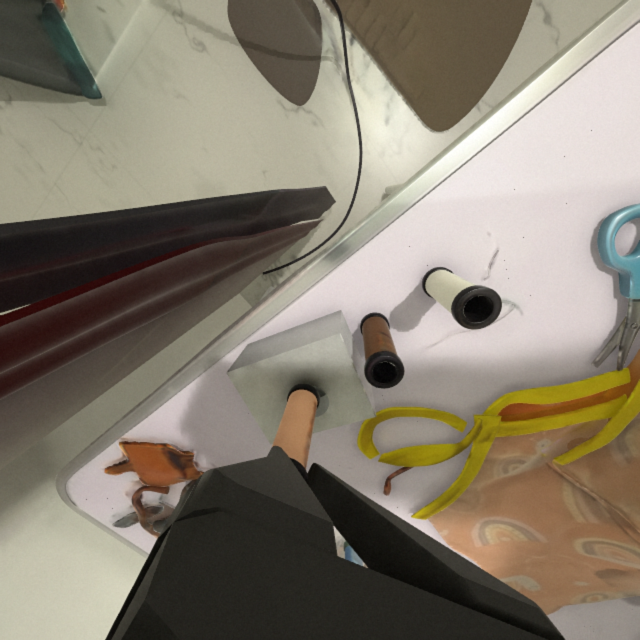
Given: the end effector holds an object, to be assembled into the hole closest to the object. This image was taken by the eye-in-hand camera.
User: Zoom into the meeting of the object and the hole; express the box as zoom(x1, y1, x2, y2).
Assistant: zoom(240, 320, 400, 480)
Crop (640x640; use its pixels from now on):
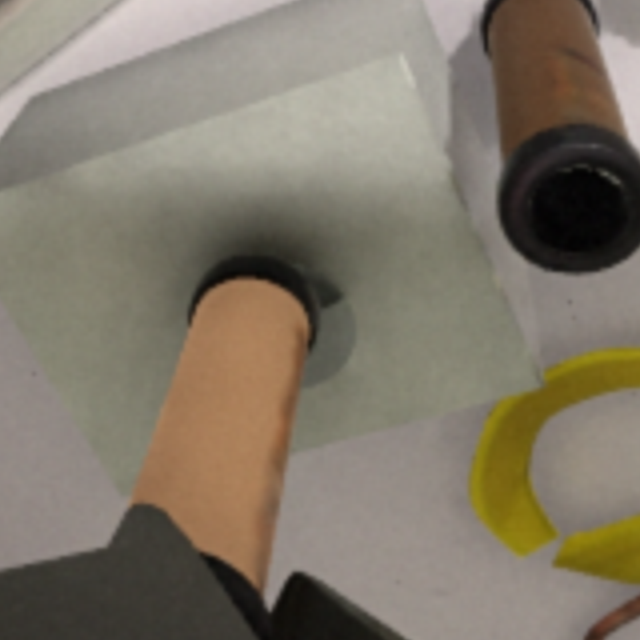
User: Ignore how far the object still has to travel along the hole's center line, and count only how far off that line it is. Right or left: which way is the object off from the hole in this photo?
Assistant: It's off to the left.
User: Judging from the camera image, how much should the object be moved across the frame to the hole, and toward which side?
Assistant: 3.7 mm toward the right
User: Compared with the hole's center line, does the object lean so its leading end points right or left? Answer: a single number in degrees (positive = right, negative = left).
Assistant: 0
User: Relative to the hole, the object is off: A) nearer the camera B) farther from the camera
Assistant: A
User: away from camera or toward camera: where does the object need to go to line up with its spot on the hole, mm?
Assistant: away from camera, 3.3 mm
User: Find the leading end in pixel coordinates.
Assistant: (256, 306)
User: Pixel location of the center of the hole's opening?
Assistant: (278, 327)
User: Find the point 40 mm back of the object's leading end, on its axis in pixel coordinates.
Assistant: (206, 535)
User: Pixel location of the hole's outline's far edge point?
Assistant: (265, 388)
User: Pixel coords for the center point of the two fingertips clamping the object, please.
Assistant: (197, 601)
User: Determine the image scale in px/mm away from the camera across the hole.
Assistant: 5.5
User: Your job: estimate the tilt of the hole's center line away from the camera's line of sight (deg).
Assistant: 39°
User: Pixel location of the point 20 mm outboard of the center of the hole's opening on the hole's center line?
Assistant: (259, 429)
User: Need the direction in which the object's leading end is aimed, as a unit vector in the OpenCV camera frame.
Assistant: [0.08, -0.36, 0.93]
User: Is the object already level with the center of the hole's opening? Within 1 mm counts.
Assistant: yes
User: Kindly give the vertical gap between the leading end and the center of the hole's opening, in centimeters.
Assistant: 0.04 cm
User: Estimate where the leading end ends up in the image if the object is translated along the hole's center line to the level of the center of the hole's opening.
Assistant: (257, 304)
